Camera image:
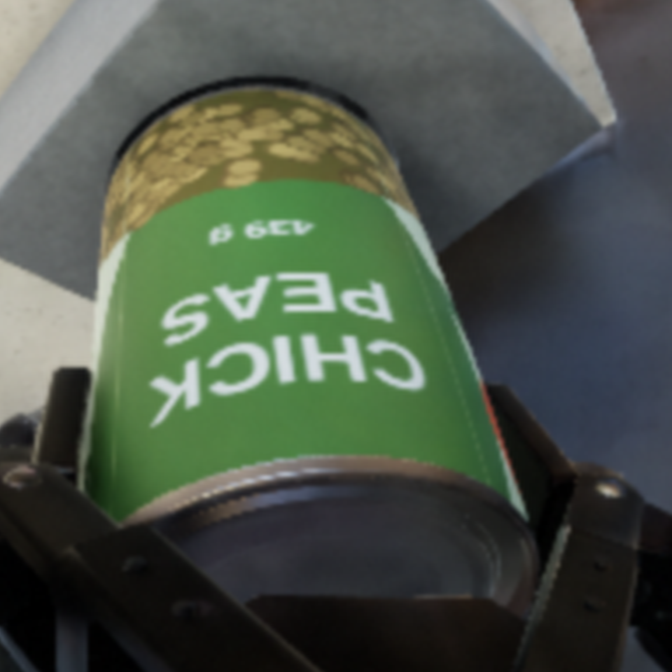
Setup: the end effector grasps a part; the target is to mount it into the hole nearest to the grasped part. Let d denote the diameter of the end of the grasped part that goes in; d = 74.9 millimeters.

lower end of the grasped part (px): (255, 220)
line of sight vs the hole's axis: 40.5°
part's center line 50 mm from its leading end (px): (276, 356)
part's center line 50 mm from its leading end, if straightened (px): (281, 377)
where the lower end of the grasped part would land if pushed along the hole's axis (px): (252, 201)

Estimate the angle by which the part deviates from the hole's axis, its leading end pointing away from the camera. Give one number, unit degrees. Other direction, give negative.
7.6
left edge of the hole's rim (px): (108, 228)

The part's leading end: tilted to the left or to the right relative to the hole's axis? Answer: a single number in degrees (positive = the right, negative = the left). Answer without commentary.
0.4
